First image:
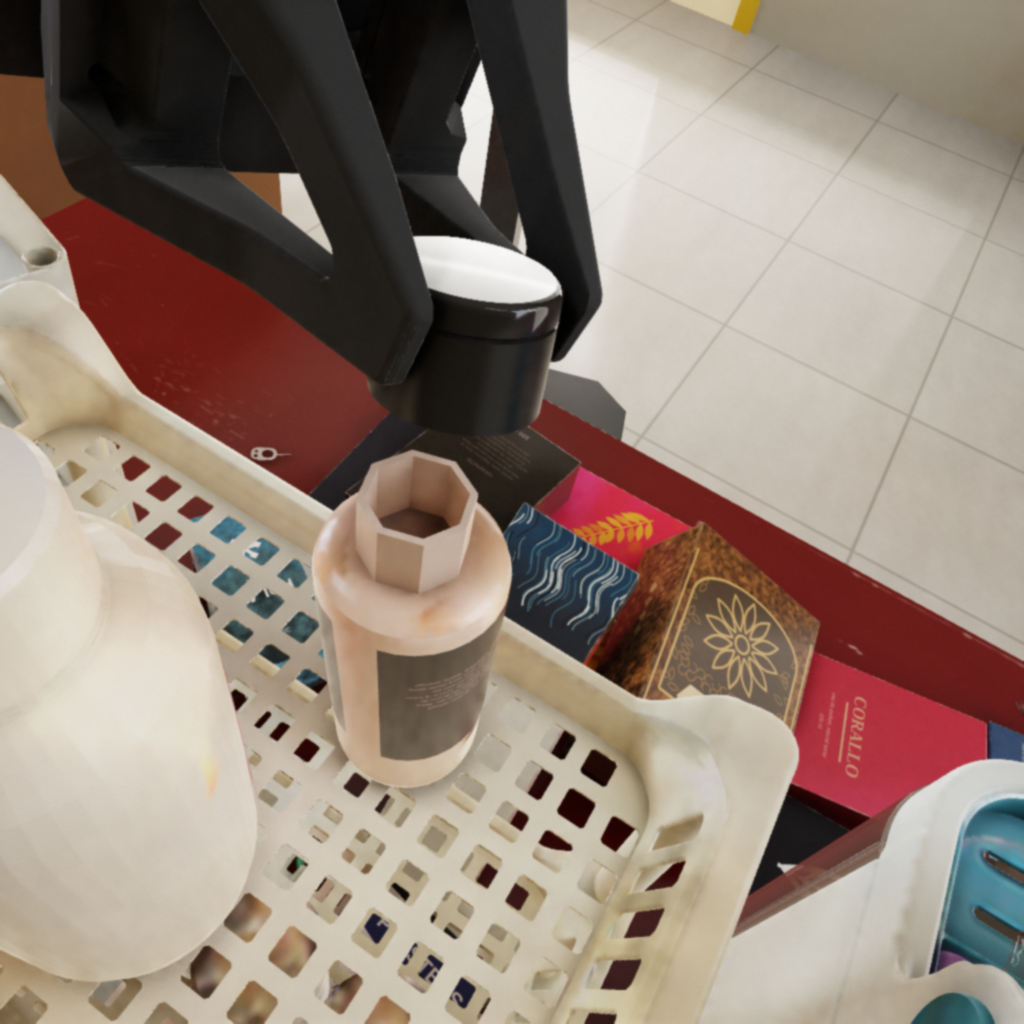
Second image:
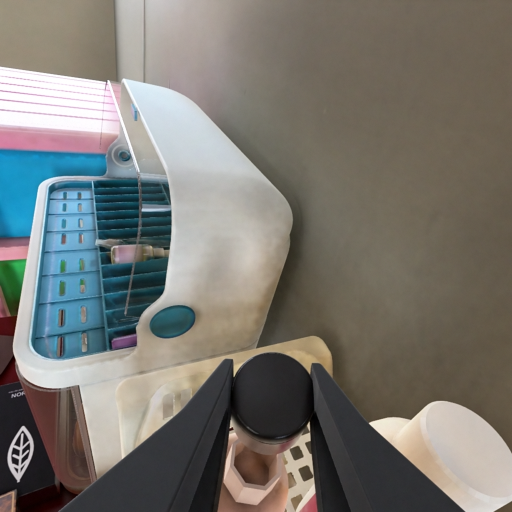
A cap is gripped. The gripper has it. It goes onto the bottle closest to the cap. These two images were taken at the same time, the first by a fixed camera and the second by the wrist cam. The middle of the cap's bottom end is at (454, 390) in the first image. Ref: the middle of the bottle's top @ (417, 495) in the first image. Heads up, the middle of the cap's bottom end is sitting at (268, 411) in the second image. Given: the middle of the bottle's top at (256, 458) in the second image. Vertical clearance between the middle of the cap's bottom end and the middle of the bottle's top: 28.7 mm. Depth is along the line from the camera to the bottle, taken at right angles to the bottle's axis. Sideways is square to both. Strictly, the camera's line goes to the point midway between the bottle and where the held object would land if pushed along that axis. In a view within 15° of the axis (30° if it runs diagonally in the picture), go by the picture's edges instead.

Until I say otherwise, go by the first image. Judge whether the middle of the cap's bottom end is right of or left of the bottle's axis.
right
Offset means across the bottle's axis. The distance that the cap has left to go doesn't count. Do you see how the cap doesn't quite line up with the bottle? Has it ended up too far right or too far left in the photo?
It's ended up too far right.
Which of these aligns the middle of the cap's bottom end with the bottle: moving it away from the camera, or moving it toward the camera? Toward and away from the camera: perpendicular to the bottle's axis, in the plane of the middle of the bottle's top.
away
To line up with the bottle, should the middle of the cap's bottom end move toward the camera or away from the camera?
away
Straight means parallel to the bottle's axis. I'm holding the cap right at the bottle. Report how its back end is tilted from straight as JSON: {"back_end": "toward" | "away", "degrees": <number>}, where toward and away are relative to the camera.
{"back_end": "away", "degrees": 17}
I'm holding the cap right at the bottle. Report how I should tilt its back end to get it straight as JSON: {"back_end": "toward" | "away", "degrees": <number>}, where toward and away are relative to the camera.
{"back_end": "toward", "degrees": 17}
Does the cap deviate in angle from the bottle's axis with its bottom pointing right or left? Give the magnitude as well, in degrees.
left, 2°
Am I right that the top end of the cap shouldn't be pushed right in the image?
Yes
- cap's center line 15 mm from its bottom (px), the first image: (471, 296)
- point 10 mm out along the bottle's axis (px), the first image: (421, 459)
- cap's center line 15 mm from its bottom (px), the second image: (269, 396)
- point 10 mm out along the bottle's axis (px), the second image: (262, 447)
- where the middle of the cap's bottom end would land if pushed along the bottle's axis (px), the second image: (251, 447)
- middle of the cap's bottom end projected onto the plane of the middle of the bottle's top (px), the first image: (439, 506)
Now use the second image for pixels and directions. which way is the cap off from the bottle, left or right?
left
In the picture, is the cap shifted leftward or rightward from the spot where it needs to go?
It's shifted leftward.
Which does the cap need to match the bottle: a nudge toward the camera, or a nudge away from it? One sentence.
It needs a nudge toward the camera.
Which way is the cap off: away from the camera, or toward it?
away
